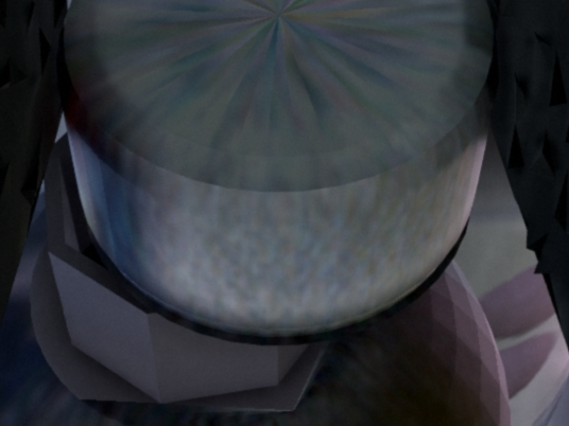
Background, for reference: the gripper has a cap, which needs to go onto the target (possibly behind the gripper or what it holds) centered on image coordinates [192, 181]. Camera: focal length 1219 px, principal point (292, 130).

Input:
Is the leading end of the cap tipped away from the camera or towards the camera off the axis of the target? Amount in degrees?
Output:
0°
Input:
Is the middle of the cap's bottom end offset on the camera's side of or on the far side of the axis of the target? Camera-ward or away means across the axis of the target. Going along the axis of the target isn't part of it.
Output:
Camera's side
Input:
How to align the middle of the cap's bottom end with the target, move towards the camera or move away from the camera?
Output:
Away
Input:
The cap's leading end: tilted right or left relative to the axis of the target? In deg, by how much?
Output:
0°
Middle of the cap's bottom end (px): (277, 175)
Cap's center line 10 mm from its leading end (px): (276, 93)
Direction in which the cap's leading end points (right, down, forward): [0.00, 0.65, 0.76]
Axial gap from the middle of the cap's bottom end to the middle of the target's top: 2.8 mm
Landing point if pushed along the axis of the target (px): (277, 196)
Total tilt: 0°
